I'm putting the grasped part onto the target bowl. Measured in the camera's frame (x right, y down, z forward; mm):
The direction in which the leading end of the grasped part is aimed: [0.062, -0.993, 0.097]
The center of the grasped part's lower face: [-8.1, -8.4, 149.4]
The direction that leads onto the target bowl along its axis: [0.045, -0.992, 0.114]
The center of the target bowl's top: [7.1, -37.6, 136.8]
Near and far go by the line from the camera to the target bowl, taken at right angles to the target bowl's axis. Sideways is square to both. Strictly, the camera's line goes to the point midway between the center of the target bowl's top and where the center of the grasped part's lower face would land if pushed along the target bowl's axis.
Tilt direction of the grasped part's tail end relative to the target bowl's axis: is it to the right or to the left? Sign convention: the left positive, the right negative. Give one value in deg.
+1

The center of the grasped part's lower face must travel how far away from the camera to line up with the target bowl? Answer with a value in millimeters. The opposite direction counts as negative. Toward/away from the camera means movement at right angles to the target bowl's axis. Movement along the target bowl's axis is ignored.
-16

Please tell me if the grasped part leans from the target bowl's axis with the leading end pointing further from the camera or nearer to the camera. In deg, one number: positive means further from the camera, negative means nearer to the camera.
-1

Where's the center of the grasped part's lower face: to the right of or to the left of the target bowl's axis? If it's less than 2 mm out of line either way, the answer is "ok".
left
